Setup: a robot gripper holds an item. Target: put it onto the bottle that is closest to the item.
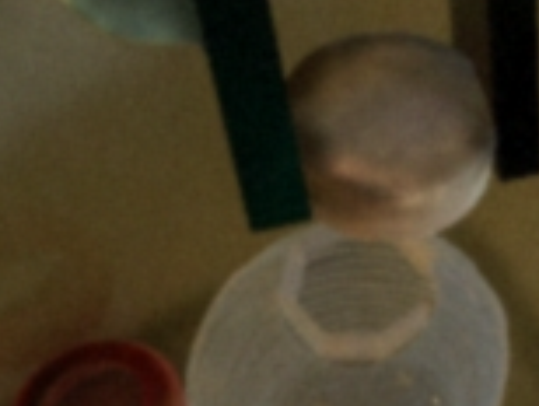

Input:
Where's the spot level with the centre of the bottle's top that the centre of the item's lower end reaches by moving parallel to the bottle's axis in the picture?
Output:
(389, 204)
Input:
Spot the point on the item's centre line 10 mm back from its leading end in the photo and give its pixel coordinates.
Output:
(391, 122)
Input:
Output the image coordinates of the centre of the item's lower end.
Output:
(391, 160)
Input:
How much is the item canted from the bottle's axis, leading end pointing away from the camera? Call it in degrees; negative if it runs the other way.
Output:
-6
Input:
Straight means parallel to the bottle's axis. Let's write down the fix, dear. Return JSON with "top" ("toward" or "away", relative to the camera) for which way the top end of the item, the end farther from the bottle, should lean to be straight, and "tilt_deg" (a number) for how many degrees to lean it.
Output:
{"top": "toward", "tilt_deg": 6}
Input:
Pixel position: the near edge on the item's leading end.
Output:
(390, 247)
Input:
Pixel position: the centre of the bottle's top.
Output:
(360, 275)
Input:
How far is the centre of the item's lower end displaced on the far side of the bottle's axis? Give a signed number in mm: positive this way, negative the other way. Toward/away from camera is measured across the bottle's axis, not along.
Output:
12
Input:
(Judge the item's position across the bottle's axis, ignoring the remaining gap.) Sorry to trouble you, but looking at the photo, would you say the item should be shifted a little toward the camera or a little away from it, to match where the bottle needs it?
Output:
toward
